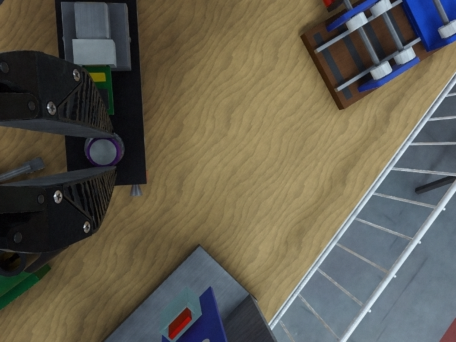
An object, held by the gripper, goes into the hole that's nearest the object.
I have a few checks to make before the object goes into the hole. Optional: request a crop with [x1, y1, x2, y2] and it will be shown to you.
[70, 110, 170, 210]
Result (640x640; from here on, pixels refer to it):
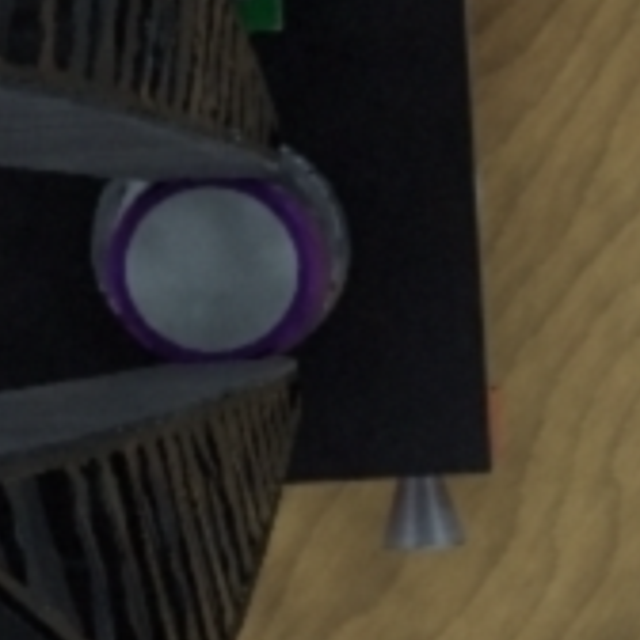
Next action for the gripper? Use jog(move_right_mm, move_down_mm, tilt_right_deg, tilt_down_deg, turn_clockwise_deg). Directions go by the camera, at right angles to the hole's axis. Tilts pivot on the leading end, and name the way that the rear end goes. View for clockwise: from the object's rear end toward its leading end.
jog(-2.6, -2.1, 0, 1, 0)
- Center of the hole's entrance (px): x=216, y=246
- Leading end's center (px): x=232, y=269
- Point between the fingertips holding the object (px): x=234, y=268
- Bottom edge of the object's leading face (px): x=234, y=365
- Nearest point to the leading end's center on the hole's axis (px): x=202, y=247
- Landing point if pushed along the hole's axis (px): x=245, y=268
